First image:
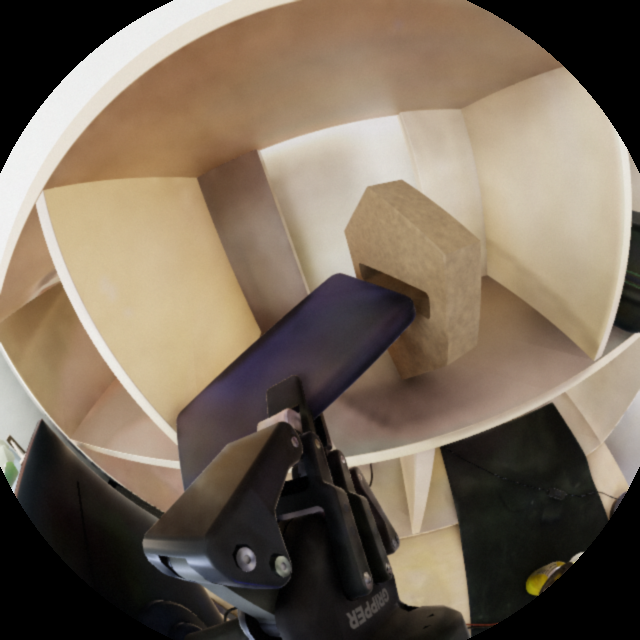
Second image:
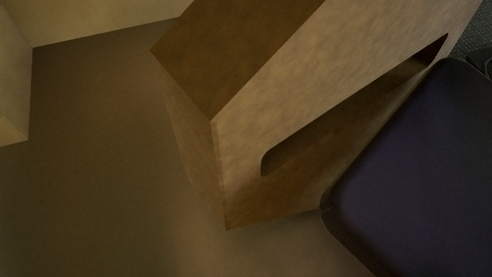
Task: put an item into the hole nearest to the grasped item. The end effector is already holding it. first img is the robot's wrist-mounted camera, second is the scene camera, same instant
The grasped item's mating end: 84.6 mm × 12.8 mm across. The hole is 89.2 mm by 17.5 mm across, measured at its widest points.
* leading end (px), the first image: (373, 287)
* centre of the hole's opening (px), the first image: (388, 284)
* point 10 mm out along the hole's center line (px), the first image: (376, 289)
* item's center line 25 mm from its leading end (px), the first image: (347, 310)
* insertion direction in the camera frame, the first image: [0.91, -0.39, 0.13]
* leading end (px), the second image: (385, 119)
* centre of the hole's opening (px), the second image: (361, 100)
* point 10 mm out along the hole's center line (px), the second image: (383, 118)
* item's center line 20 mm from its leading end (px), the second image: (434, 161)
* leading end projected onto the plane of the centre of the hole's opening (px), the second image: (360, 98)
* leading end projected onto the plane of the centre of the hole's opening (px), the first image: (386, 281)

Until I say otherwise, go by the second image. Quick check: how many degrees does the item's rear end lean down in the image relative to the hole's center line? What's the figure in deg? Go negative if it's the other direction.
1

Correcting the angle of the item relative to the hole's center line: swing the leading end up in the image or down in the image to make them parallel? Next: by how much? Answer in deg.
1° down

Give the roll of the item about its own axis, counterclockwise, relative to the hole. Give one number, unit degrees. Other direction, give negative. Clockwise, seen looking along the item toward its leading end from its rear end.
-4

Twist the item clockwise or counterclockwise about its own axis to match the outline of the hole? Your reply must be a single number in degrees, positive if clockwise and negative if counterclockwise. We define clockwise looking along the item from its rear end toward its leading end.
-4

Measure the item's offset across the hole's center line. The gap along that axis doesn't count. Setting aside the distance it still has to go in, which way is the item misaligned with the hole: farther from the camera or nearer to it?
Nearer

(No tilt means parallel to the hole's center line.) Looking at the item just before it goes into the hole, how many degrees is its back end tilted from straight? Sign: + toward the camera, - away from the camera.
-19°

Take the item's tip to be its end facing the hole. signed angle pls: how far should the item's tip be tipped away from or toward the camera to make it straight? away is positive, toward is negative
+19°
